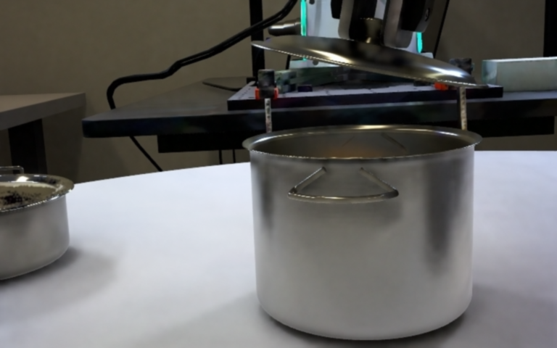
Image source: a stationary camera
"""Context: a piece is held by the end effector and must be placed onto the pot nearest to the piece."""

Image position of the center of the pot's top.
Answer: (359, 138)

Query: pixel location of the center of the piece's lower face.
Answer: (367, 65)

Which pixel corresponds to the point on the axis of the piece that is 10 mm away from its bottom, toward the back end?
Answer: (372, 40)

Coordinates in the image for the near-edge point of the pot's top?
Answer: (358, 158)

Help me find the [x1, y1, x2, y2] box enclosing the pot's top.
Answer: [241, 124, 481, 158]

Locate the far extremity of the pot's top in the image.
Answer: (359, 124)

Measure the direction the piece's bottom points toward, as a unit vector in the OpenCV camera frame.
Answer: [-0.17, 0.96, 0.23]

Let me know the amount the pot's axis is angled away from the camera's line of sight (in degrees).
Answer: 82

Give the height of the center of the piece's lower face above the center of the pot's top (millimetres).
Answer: 28.8

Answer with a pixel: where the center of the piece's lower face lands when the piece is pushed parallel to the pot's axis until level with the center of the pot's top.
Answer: (368, 135)

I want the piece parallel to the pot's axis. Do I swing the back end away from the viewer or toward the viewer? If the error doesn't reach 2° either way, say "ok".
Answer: ok

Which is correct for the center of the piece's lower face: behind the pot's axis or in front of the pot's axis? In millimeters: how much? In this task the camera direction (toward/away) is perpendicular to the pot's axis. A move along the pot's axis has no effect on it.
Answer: Can't tell exactly from this view: probably between 1.0 mm behind and 14.0 mm behind. A closer look or another angle would help.

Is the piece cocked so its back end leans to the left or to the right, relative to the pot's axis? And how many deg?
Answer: 12° right

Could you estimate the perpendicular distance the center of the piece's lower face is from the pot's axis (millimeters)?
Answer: 9.0
